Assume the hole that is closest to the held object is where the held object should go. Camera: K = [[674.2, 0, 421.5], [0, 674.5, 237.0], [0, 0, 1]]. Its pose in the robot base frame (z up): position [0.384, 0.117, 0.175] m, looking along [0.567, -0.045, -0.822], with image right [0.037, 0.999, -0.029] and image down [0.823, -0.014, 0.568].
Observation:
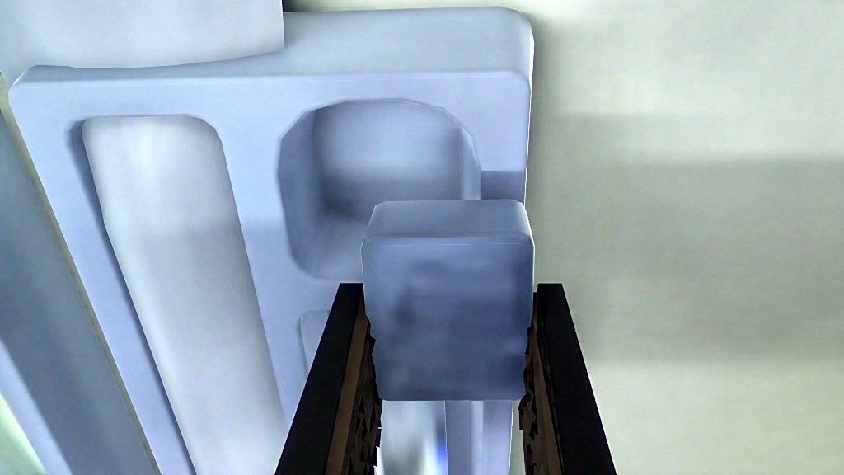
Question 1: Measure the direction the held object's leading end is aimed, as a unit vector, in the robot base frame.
[0.20, 0.02, -0.98]
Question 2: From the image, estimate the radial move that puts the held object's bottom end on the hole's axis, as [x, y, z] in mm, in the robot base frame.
[-9.9, -12.9, 0.0]
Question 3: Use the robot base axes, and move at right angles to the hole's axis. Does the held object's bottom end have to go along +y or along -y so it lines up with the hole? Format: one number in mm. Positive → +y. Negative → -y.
-12.9
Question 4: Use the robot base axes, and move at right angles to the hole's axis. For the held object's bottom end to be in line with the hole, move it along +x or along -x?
-x
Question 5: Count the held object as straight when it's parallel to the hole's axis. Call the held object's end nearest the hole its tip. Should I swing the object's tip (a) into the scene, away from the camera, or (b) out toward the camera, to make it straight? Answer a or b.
b
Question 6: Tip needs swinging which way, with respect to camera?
Toward the camera.
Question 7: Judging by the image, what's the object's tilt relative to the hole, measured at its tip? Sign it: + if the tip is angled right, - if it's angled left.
2.1°
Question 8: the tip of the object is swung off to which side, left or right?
right
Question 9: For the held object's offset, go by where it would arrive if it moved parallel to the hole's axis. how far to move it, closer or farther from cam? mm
closer, 8.6 mm
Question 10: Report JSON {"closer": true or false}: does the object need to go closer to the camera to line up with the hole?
{"closer": true}
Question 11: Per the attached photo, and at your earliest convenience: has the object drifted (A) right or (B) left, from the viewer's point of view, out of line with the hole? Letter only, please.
A
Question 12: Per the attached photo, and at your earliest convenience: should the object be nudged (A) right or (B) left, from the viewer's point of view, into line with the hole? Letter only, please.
B
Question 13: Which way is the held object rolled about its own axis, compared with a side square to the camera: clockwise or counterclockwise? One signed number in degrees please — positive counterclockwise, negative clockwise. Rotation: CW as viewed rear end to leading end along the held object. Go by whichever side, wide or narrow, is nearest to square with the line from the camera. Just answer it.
3.0
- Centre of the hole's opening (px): (381,208)
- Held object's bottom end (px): (450,277)
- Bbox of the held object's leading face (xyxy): [372, 196, 525, 349]
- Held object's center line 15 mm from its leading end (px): (448,317)
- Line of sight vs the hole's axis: 32.6°
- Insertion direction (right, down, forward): [0.03, -0.57, 0.82]
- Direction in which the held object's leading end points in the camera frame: [0.05, -0.39, 0.92]
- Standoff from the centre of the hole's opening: 8.8 mm
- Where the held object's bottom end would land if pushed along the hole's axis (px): (450,249)
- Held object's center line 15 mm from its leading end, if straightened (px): (450,332)
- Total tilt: 11.4°
